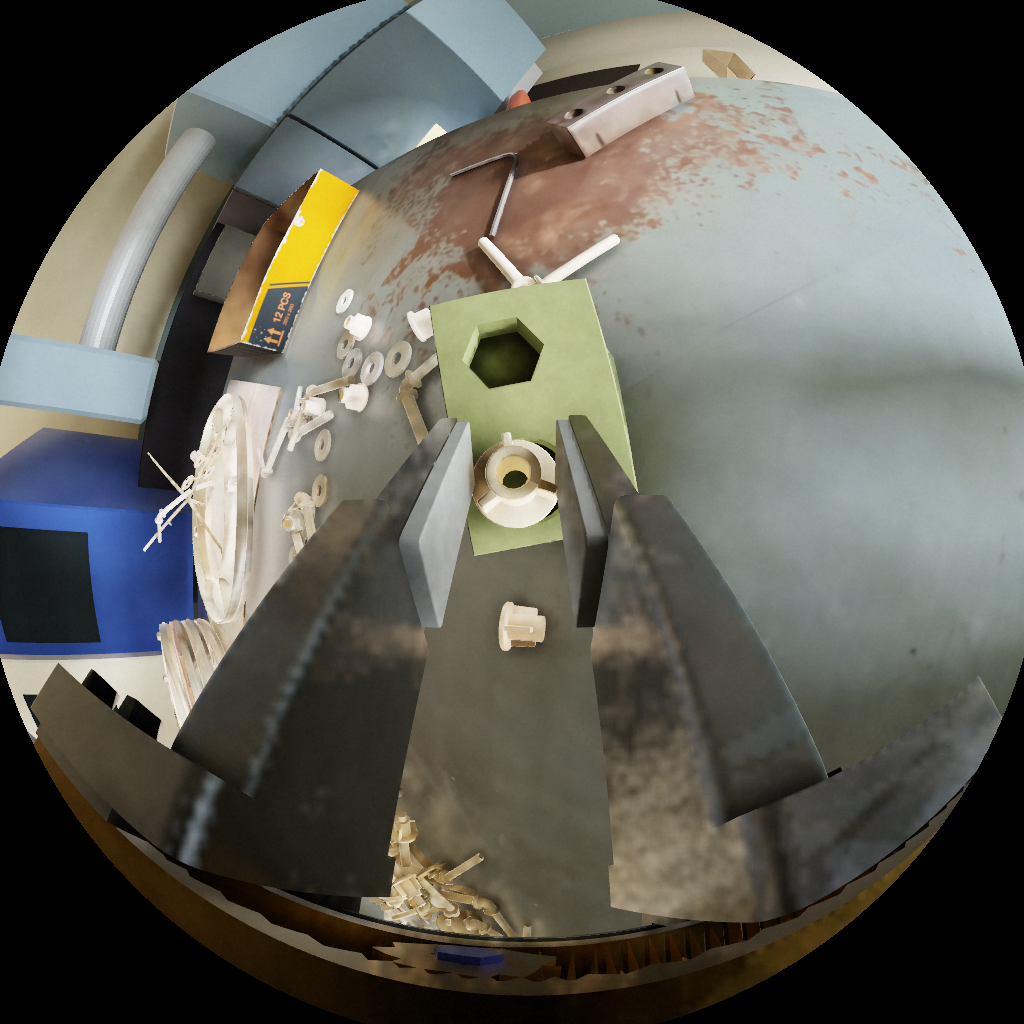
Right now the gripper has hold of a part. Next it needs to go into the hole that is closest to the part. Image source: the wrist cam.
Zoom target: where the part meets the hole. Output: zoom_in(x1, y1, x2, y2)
zoom_in(420, 400, 610, 590)
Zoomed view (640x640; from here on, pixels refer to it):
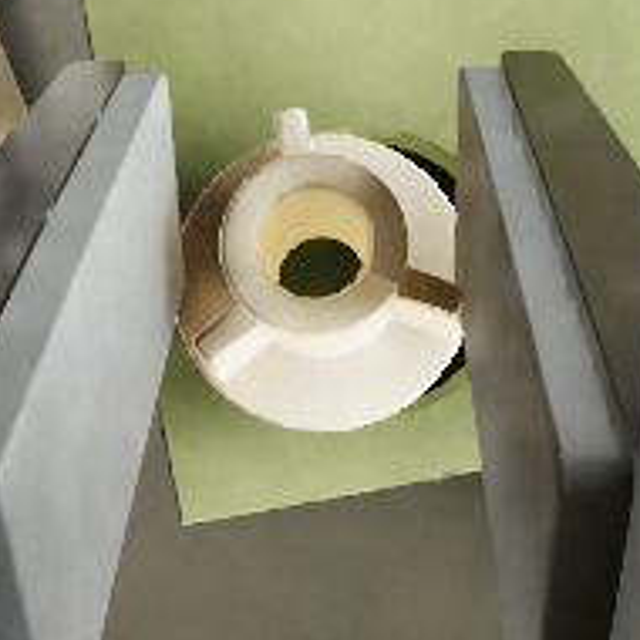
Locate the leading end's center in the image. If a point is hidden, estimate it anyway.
[322, 283]
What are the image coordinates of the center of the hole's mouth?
[367, 273]
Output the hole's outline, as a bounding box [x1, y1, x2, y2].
[220, 127, 513, 419]
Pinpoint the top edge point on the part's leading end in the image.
[323, 139]
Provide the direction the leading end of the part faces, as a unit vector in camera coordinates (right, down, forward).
[0.04, 0.07, 1.00]
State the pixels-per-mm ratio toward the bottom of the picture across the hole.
11.8
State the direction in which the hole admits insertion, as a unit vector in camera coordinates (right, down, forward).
[0.03, -0.06, 1.00]
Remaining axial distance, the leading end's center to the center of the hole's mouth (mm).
Hard to tell when looking along the axis: probably 0 to 11 mm. A side view would settle it.
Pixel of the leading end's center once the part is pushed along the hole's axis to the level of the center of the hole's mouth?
[324, 284]
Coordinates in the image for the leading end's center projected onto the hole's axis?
[368, 271]
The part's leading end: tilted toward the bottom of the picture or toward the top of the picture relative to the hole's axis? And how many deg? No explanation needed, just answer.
Down, 8°
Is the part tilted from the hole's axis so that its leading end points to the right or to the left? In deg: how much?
0°
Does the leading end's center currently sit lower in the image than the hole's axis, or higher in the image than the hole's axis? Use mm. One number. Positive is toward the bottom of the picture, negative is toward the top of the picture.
0.9
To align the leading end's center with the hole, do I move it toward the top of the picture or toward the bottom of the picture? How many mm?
Up, 0.9 mm
